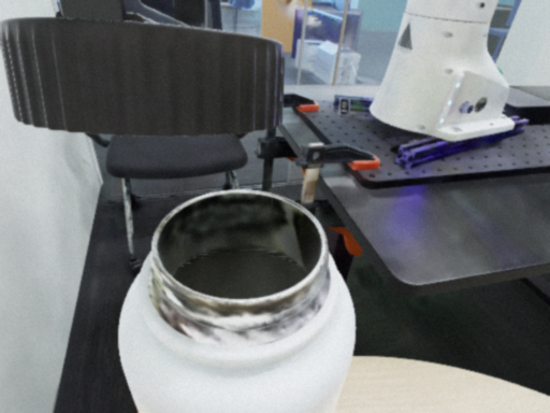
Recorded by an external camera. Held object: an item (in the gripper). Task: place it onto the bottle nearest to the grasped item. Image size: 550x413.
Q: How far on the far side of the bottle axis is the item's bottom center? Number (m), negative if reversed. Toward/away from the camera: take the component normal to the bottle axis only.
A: 0.012
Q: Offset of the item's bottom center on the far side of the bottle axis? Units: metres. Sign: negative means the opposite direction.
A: 0.012
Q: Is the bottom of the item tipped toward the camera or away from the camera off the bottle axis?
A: Toward
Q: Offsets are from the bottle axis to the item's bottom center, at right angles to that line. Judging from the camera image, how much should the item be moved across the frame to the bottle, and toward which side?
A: 22 mm toward the right
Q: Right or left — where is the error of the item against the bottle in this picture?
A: Left
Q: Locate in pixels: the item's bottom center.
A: (163, 116)
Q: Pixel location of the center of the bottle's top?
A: (241, 234)
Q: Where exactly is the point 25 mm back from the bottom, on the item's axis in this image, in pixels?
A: (156, 18)
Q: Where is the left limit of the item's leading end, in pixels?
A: (27, 113)
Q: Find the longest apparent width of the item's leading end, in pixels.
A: 266 px
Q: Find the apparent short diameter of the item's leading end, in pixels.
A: 32 px
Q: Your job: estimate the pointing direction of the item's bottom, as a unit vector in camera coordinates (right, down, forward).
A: [-0.05, 0.93, 0.36]
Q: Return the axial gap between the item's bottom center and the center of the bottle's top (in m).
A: 0.036 m
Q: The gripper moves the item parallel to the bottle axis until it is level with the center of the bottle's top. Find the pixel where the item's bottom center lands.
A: (175, 217)
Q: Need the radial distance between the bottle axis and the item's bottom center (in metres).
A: 0.025 m
